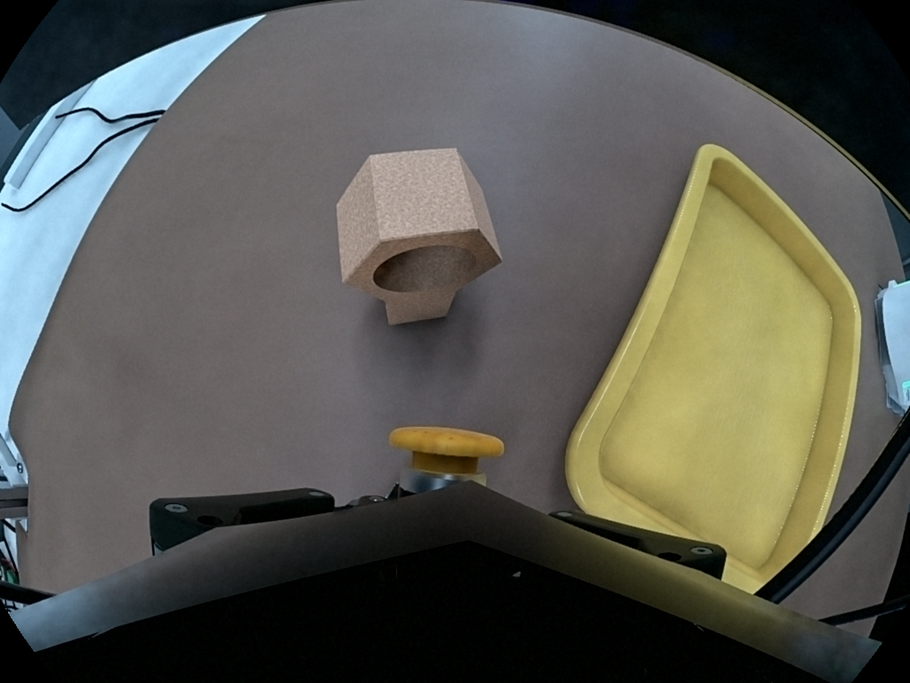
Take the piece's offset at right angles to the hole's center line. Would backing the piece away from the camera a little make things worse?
No
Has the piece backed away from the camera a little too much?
No
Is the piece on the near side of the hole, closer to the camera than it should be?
Yes
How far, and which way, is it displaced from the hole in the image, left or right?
2.7 mm left
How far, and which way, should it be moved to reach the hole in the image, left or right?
2.7 mm right
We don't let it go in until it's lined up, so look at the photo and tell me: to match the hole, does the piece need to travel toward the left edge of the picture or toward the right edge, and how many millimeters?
Toward the right edge, 2.7 mm
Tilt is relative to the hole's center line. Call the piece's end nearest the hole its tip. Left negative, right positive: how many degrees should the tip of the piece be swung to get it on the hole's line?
-16.9°
